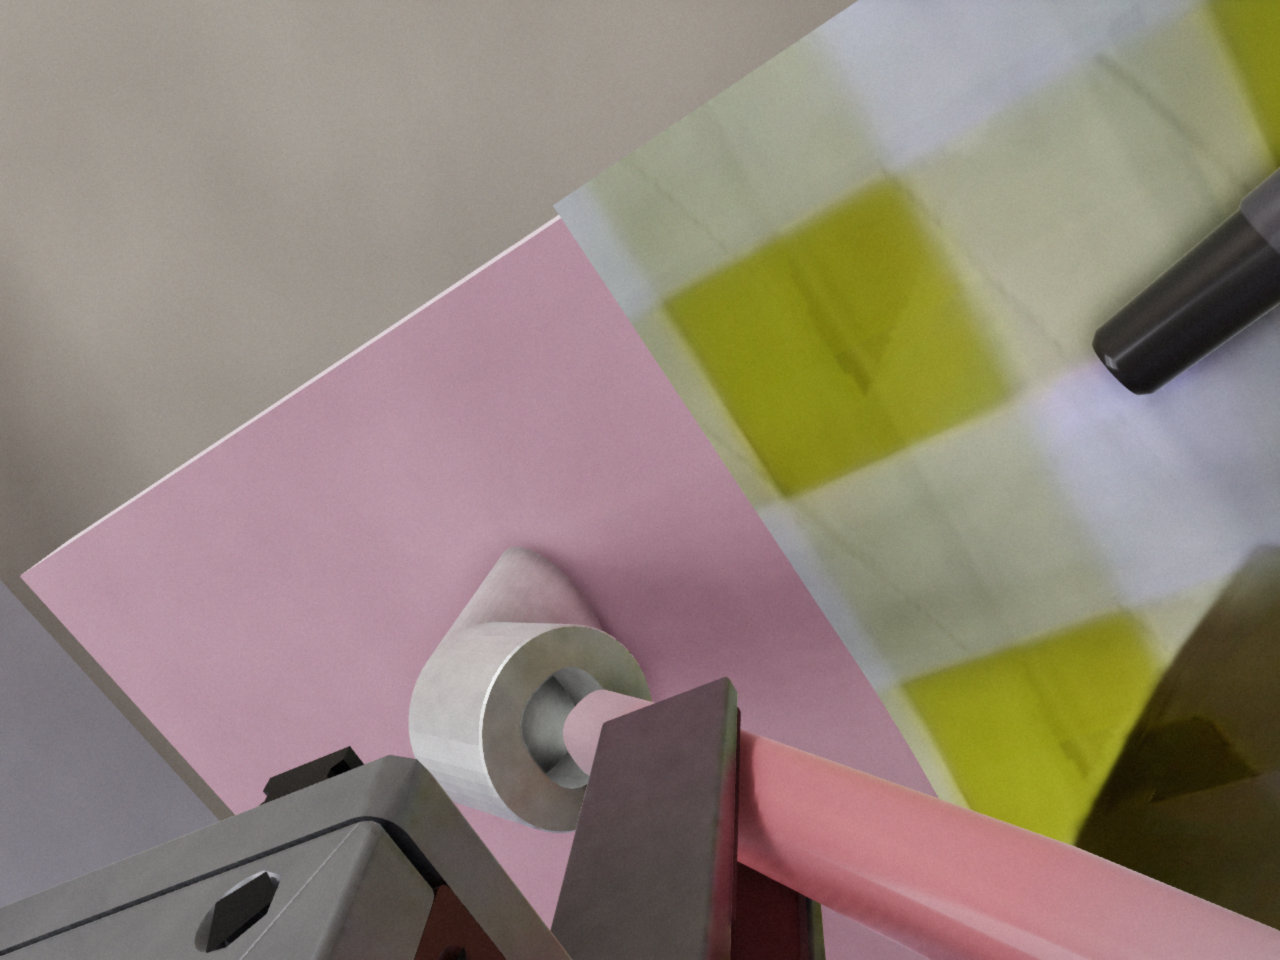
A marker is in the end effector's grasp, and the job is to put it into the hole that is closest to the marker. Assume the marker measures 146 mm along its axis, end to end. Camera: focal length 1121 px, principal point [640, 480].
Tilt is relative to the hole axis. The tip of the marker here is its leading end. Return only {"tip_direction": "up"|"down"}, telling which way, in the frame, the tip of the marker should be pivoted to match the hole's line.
{"tip_direction": "down"}
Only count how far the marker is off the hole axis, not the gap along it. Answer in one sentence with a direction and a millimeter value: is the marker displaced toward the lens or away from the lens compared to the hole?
It is displaced 2 mm toward the lens.
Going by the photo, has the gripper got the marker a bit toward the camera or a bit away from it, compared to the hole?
A bit toward the camera, 2 mm.
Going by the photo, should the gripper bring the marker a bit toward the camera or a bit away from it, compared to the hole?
A bit away from the camera, 2 mm.
